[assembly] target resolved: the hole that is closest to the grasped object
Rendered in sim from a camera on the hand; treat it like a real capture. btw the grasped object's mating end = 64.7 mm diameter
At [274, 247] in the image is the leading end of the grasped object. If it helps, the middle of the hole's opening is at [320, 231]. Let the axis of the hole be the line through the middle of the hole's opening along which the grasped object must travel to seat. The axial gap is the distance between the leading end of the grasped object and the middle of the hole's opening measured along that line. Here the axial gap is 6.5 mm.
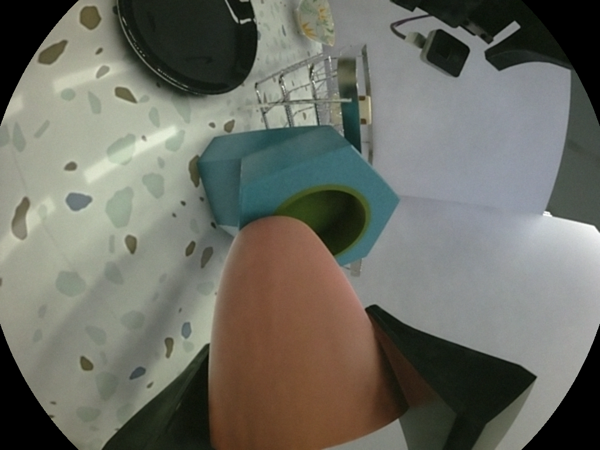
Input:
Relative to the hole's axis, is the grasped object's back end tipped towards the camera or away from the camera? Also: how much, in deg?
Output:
Towards, 2°

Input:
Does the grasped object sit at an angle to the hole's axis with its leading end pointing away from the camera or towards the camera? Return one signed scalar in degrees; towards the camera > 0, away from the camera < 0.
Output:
-2
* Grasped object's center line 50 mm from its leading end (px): [287, 320]
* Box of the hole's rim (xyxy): [271, 190, 365, 261]
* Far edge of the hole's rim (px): [324, 259]
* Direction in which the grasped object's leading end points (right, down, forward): [-0.20, -0.65, 0.73]
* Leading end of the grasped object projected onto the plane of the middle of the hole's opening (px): [272, 239]
